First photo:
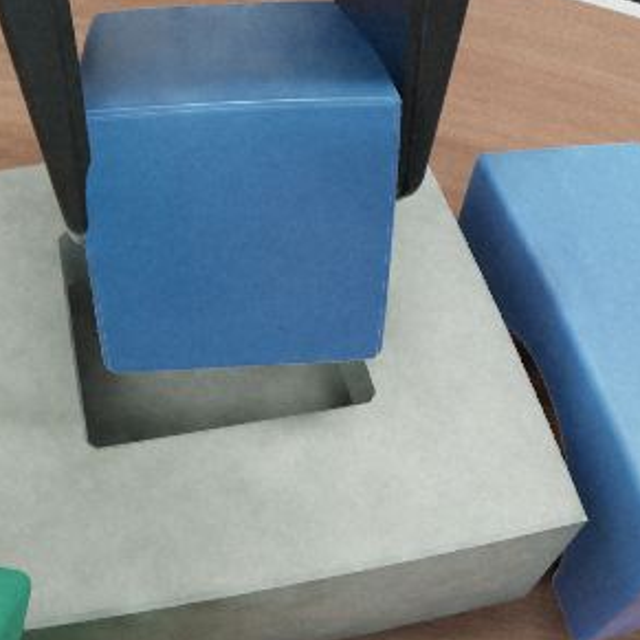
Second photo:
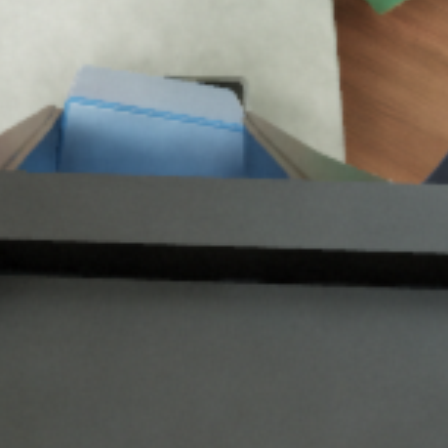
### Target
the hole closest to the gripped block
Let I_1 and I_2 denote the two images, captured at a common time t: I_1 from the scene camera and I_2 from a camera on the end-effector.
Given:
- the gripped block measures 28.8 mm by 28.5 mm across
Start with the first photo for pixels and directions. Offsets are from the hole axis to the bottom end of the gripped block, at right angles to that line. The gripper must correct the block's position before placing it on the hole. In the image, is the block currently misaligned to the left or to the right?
To the right
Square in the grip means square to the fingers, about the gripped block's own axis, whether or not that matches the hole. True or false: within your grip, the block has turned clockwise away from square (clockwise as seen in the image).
True
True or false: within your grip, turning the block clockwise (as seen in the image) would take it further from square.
True
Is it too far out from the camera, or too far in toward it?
Too far in toward the camera, 1.3 mm.
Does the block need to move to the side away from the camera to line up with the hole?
Yes
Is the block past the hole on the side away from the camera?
No
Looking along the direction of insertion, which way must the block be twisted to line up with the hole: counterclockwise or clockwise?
counterclockwise
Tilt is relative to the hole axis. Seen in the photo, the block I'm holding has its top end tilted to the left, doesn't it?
Yes
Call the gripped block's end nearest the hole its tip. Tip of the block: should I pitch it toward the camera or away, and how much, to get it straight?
Away, 15°
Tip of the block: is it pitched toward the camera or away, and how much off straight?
Toward, 15°
